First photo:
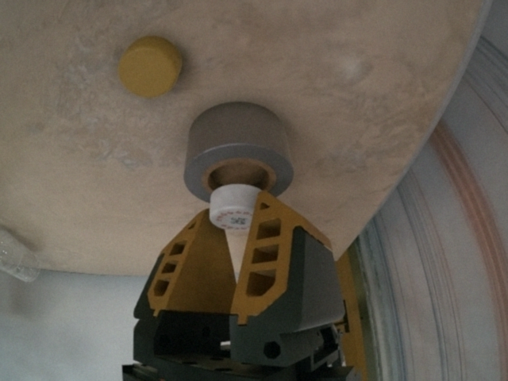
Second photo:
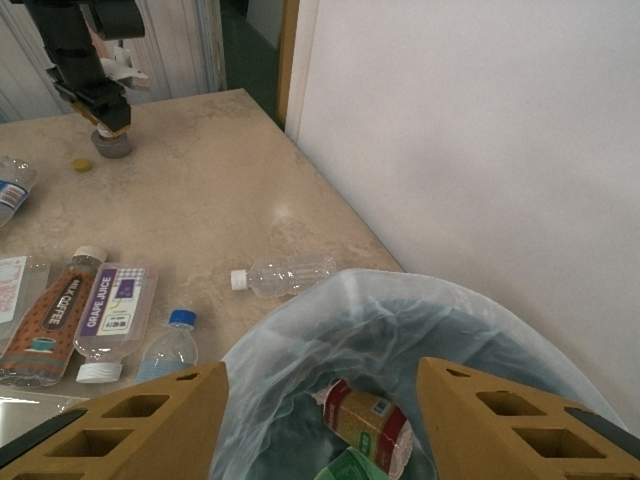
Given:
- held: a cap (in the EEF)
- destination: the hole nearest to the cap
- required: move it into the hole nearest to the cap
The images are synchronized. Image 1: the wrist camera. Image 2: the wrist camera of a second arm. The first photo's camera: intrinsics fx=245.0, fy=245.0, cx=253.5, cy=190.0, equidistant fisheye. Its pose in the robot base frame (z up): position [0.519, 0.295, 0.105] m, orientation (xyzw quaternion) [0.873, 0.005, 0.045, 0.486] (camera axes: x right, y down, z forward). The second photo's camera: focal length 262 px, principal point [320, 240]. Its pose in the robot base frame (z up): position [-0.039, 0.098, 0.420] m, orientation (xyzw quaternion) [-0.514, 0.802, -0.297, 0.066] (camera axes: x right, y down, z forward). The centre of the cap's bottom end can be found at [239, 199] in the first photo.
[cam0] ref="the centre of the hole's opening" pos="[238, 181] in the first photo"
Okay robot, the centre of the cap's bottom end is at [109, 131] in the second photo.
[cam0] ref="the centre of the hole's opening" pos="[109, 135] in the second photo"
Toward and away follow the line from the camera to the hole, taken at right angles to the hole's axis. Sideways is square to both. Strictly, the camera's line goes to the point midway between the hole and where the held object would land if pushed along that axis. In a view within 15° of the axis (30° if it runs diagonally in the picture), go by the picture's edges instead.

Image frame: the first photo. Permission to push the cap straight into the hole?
Not yet. Swing the cap's rear end 4° to the right, pivoting on its leading end. Move the cap 3.6 mm nearer to the camera. Then guide it straight in.
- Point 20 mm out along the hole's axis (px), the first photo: [240, 214]
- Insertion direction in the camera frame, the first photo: [-0.07, -0.85, 0.52]
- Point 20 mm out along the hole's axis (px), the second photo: [104, 126]
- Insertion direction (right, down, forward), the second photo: [-0.20, 0.54, 0.82]
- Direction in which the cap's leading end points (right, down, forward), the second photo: [-0.24, 0.49, 0.84]
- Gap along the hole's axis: 8.9 mm
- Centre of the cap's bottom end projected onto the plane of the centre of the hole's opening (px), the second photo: [111, 135]
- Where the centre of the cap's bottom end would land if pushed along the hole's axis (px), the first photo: [238, 185]
